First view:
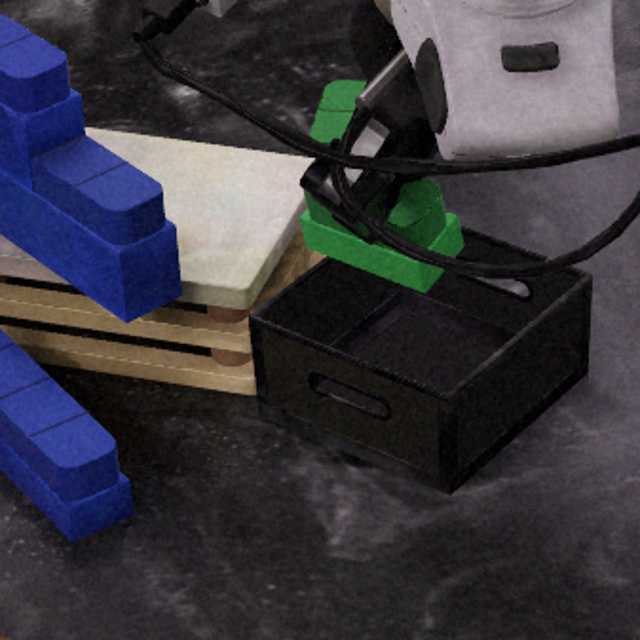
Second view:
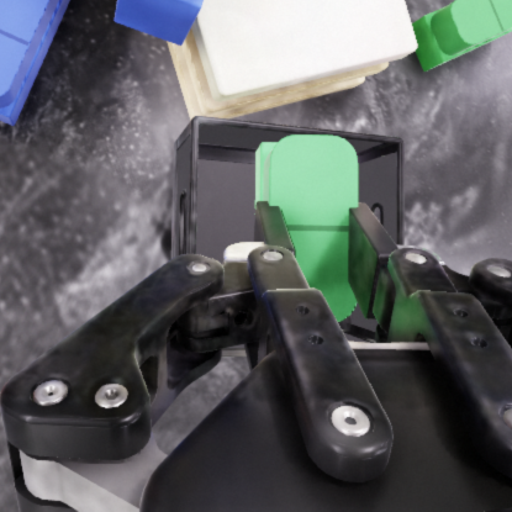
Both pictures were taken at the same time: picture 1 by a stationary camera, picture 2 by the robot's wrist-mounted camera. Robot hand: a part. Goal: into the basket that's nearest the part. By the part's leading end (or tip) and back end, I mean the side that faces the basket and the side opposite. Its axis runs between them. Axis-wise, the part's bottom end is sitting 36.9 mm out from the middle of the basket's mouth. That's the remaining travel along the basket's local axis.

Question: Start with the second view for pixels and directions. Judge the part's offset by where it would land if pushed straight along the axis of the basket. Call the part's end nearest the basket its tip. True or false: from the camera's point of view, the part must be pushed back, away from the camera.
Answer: True
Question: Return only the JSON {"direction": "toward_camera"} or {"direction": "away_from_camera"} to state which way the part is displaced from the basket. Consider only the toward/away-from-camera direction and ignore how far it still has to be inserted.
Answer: {"direction": "toward_camera"}
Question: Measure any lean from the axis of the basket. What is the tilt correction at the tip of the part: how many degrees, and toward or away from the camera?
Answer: 14° toward the camera
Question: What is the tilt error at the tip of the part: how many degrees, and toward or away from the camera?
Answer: 14° away from the camera
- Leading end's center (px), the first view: [385, 246]
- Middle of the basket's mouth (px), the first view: [422, 295]
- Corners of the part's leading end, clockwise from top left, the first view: [346, 201], [465, 245], [425, 294], [306, 248]
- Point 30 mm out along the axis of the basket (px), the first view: [420, 238]
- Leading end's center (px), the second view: [293, 230]
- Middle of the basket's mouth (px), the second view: [303, 240]
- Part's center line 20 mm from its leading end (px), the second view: [303, 229]
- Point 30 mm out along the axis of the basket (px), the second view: [334, 239]
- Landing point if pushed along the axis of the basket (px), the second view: [261, 232]
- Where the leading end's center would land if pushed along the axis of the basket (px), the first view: [388, 316]
